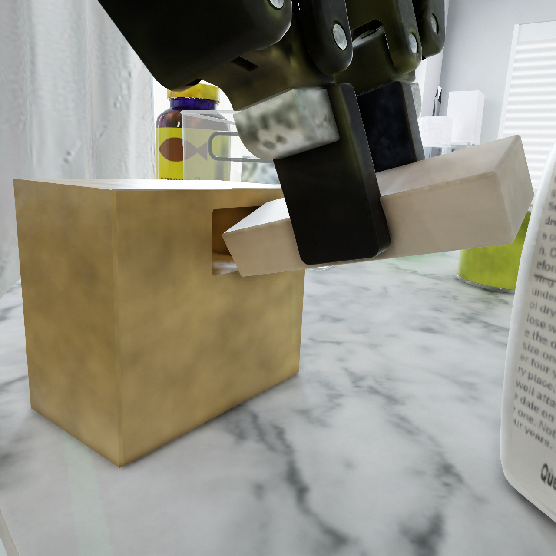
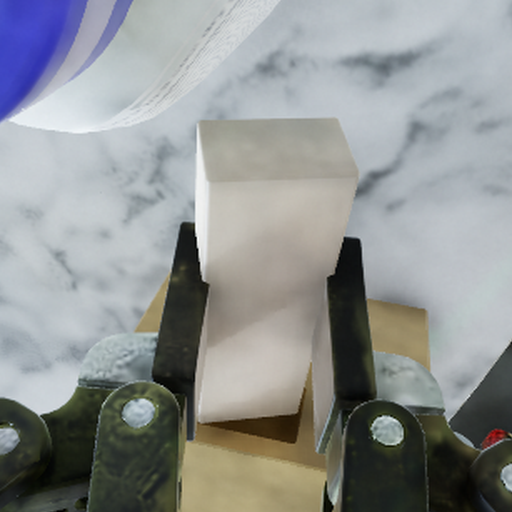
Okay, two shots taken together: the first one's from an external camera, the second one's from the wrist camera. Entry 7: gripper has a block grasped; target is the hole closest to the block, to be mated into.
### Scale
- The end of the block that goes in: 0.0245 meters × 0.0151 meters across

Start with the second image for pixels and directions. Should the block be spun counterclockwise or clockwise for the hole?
Clockwise

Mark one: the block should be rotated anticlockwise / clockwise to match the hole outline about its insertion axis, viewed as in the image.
clockwise

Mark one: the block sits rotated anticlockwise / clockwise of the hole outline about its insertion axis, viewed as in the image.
anticlockwise

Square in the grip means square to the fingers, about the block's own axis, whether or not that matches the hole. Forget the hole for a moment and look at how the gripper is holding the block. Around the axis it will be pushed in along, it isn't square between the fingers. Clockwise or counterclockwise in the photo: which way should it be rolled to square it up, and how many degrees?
clockwise, 11.3 degrees

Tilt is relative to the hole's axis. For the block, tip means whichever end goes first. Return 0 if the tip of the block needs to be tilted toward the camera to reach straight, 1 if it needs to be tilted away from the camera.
0
